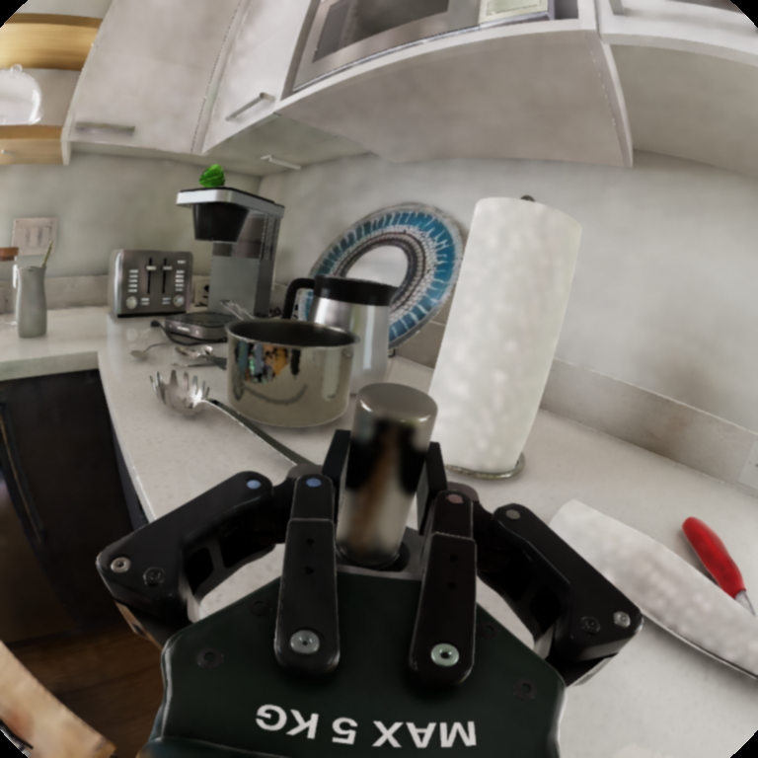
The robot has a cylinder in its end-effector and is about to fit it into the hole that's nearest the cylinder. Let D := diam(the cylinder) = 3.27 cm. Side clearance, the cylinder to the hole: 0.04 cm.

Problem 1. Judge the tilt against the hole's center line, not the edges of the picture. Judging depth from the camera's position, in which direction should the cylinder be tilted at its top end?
Away from the camera's position

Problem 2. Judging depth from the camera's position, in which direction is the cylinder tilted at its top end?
Toward the camera's position

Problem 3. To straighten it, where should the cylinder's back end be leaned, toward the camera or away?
It should be leaned away from the camera.

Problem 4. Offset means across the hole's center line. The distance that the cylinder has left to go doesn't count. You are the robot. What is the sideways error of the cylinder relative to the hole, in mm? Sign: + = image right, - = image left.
-6 mm
